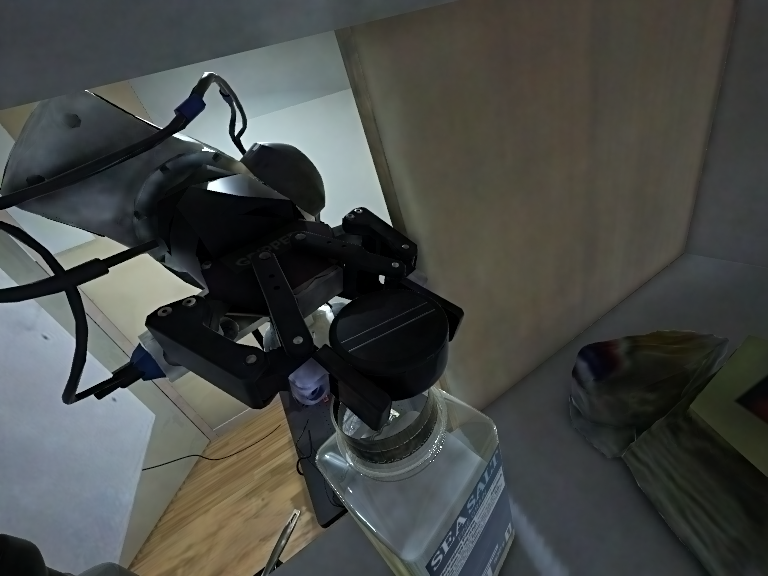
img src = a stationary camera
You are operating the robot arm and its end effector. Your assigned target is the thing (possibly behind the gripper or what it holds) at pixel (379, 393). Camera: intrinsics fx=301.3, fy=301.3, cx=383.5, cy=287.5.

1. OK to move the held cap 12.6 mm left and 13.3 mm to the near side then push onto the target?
No. Tilt the held cap's top 8° left and 7° to the far side, pivoting on its leading end. Then make that move, and push it straight on.

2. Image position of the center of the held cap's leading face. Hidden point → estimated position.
[392, 353]

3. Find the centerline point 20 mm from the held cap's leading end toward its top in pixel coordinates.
[387, 323]

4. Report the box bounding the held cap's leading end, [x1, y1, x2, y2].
[337, 317, 448, 402]

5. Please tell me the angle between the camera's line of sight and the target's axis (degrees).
43°

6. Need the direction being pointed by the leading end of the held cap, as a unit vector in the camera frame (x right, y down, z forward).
[0.12, 0.82, 0.56]

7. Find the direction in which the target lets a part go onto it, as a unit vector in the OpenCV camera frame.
[0.29, 0.83, 0.49]

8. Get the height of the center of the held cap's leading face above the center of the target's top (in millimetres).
7.2 mm

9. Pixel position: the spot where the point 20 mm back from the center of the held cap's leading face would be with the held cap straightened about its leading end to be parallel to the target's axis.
[380, 322]

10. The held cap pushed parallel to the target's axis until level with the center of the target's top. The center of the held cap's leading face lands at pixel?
[395, 363]

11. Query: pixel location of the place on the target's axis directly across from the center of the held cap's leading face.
[374, 382]
